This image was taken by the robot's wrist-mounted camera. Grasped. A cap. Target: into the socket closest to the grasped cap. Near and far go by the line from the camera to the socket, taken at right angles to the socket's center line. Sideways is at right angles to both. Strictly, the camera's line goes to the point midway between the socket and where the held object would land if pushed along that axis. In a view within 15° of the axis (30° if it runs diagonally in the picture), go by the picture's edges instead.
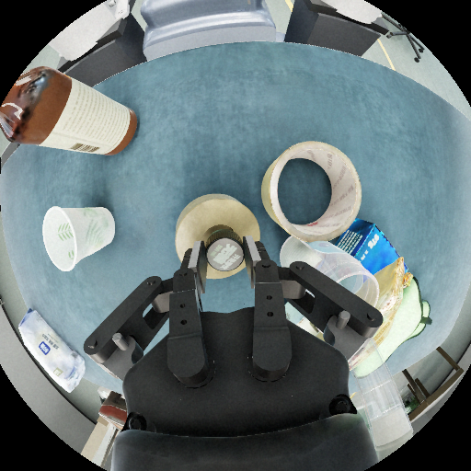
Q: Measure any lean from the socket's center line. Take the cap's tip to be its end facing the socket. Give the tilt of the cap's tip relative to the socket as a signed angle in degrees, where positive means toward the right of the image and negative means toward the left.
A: +12°

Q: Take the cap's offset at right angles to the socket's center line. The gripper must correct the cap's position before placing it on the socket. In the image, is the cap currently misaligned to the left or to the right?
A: To the right

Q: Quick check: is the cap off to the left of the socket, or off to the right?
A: It's off to the right.

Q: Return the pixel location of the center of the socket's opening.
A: (219, 242)

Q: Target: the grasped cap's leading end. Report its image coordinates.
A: (224, 246)

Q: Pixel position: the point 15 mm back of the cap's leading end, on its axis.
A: (224, 255)

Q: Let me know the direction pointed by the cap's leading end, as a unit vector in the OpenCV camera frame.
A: [-0.08, -0.41, 0.91]

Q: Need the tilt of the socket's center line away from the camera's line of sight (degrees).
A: 26 deg

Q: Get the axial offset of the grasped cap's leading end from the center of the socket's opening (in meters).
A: 0.0088 m

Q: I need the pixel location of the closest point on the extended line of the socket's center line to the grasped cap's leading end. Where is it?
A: (221, 246)

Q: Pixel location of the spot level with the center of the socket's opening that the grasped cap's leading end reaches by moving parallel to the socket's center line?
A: (221, 241)

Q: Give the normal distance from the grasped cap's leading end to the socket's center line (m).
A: 0.0021 m
